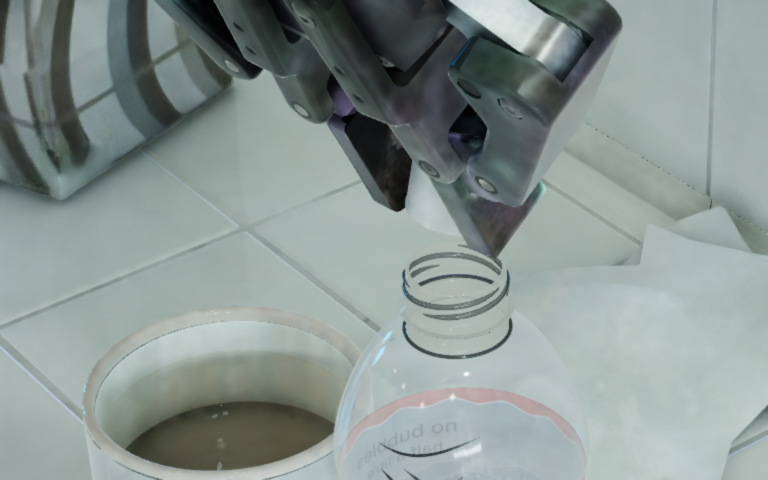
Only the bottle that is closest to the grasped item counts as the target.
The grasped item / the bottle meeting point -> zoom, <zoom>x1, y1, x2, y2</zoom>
<zoom>380, 160, 590, 370</zoom>
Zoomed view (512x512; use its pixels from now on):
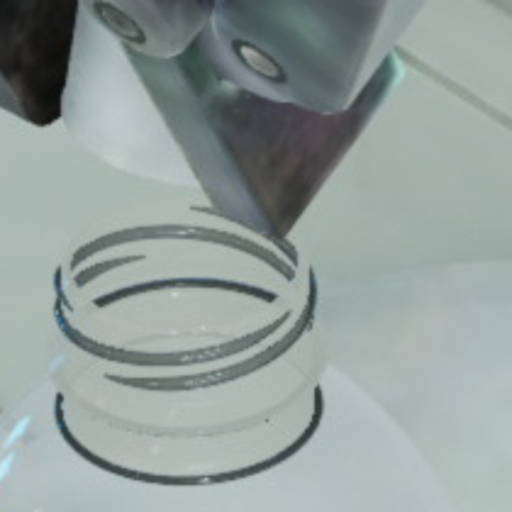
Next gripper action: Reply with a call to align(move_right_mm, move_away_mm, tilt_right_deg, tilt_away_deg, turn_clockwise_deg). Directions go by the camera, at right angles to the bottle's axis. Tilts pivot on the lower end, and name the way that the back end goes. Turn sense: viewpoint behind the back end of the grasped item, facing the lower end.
align(-1.4, -4.3, -9, -5, 0)
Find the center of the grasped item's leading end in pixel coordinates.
[193, 125]
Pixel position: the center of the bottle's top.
[184, 260]
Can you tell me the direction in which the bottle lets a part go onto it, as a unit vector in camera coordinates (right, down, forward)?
[0.04, 0.84, 0.54]
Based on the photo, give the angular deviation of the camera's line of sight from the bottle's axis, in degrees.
56.5 degrees
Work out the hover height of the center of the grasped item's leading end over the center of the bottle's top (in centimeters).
1.27 cm
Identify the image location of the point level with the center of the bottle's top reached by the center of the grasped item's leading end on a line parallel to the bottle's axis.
[197, 235]
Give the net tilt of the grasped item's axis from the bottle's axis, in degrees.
10.1 degrees
